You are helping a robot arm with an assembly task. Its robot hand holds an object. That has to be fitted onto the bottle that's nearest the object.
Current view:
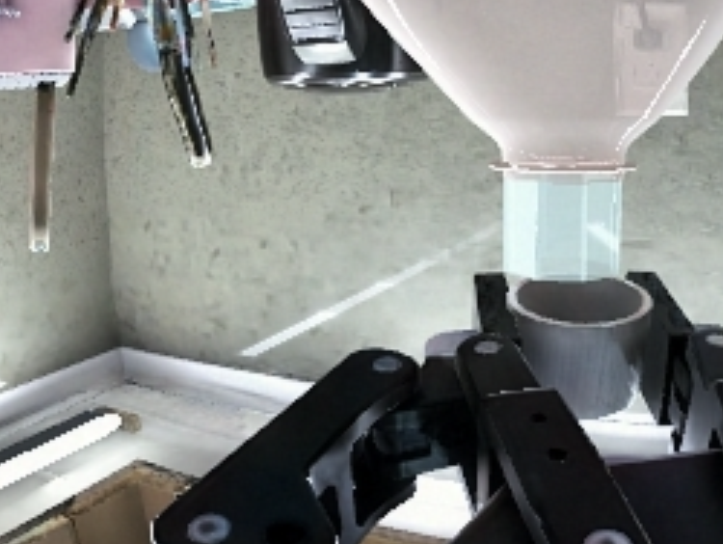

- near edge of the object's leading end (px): (579, 327)
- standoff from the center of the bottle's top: 5 mm
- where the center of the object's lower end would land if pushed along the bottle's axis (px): (580, 273)
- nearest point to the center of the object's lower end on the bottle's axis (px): (560, 290)

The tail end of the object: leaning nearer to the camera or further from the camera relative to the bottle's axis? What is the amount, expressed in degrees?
further, 9 degrees

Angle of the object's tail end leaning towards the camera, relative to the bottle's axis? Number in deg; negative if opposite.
-9

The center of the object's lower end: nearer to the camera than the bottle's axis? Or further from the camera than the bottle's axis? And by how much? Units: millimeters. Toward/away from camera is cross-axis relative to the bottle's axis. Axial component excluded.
Unclear from this view: probably between 14 mm nearer and 1 mm nearer. I'd look again from closer, or from another side.
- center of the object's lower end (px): (580, 295)
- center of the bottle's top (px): (561, 268)
